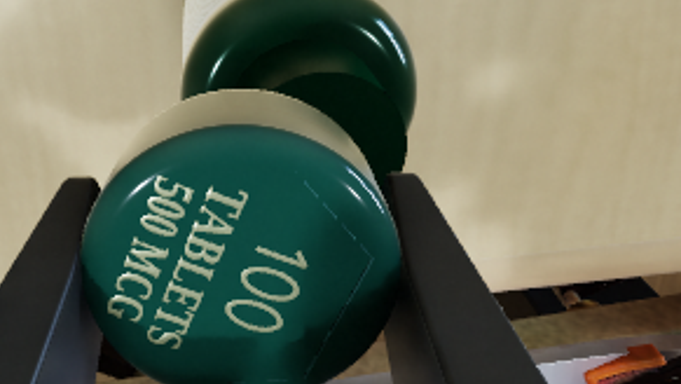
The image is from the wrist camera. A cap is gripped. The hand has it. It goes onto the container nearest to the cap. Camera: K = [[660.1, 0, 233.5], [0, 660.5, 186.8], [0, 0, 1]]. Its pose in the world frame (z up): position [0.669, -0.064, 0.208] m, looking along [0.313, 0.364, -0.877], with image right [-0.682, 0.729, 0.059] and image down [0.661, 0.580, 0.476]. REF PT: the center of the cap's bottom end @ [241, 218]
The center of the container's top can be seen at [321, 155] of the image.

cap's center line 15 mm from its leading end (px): [239, 272]
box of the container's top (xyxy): [234, 71, 407, 229]
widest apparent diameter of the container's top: 176 px
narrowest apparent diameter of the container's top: 154 px
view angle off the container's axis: 28 degrees
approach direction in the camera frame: [-0.06, -0.48, 0.88]
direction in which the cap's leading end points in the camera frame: [0.03, -0.41, 0.91]
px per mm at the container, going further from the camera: 5.0
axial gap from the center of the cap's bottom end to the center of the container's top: 22.1 mm
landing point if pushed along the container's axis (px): [232, 153]
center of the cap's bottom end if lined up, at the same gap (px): [347, 220]
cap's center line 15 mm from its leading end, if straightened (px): [249, 279]

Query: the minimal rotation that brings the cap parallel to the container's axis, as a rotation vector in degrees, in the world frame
[-6, 0, 0]

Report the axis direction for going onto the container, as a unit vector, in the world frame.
[0.00, 0.00, -1.00]

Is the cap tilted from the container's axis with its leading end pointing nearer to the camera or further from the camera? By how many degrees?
further, 5 degrees

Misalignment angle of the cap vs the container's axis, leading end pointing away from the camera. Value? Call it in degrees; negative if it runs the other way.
+5

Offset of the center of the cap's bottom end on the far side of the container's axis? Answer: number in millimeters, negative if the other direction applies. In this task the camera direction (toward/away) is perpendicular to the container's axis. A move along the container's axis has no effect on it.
-5.0

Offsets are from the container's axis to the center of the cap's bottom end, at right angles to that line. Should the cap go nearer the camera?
No

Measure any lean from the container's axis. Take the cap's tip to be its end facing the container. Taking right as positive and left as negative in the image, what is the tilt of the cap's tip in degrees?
4°

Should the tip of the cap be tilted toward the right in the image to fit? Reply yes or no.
no

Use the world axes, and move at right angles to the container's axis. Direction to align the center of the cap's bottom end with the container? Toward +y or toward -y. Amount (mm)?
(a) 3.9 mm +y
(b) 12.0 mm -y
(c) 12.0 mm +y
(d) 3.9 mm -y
c
